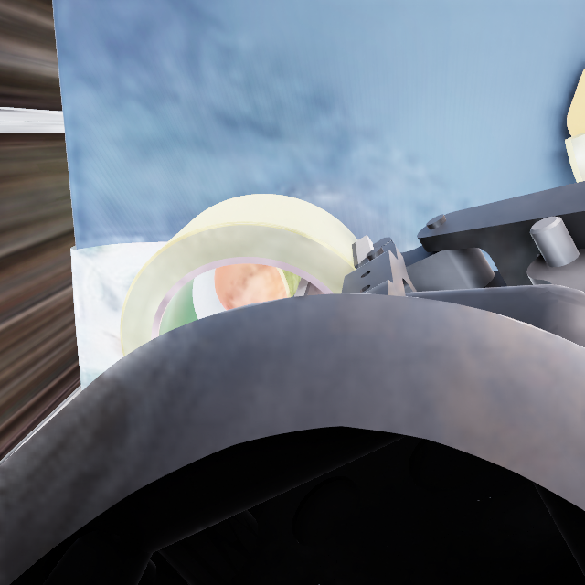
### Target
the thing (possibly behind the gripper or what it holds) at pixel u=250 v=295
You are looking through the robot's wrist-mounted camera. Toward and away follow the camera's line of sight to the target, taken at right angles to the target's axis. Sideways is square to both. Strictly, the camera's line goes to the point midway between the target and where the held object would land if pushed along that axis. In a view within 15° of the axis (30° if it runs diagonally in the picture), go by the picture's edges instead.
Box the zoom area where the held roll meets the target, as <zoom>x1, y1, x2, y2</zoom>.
<zoom>100, 180, 400, 480</zoom>
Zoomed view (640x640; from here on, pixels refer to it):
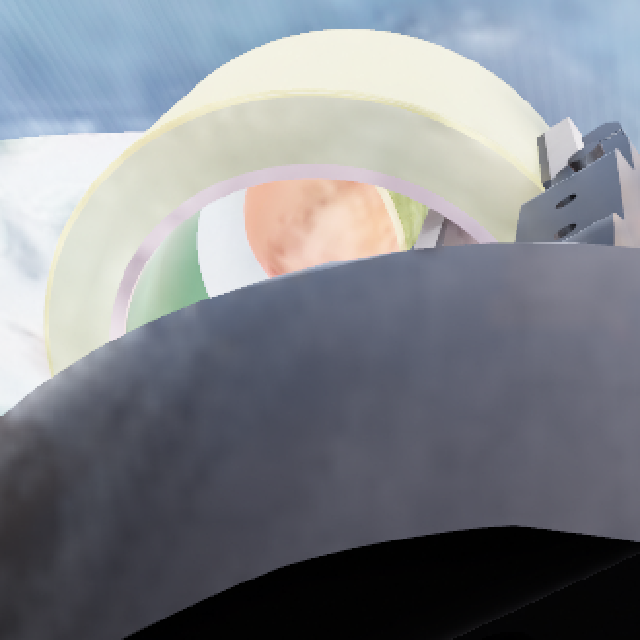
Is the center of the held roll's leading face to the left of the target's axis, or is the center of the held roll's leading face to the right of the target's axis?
right
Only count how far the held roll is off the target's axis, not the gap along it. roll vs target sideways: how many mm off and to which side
9 mm, right
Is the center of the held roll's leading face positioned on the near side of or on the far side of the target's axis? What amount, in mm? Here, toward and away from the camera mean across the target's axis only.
near side, 5 mm
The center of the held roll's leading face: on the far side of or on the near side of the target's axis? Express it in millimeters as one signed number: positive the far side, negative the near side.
-5
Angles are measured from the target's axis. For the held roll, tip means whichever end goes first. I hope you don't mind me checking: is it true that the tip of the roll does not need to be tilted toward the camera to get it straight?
Yes
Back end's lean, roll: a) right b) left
a
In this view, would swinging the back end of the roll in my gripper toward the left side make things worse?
No
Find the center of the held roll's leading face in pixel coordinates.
[359, 259]
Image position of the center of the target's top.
[320, 246]
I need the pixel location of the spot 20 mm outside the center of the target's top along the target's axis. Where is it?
[301, 279]
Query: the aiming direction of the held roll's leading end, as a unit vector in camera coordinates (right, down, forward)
[0.06, -0.41, 0.91]
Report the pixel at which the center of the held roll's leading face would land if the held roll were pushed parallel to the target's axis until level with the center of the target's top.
[364, 248]
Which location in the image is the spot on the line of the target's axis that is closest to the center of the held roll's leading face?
[313, 258]
